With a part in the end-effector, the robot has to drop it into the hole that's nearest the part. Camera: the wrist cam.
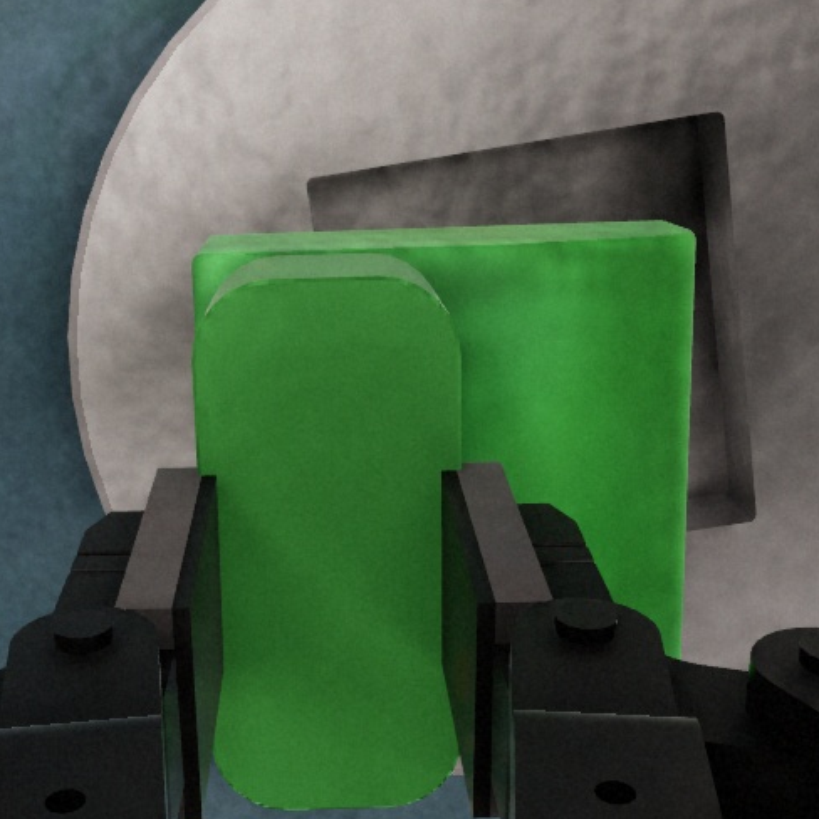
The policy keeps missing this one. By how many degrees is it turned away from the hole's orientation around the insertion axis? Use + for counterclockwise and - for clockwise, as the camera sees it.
-7°

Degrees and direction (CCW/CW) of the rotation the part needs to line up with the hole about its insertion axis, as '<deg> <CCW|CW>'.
7 CCW

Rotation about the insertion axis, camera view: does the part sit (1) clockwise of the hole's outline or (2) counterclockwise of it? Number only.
1

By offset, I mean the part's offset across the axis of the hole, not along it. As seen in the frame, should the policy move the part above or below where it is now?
Above

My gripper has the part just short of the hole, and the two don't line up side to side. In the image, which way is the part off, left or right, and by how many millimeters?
Left, 19.2 mm

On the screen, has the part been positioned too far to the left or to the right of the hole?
It has been positioned too far to the left.
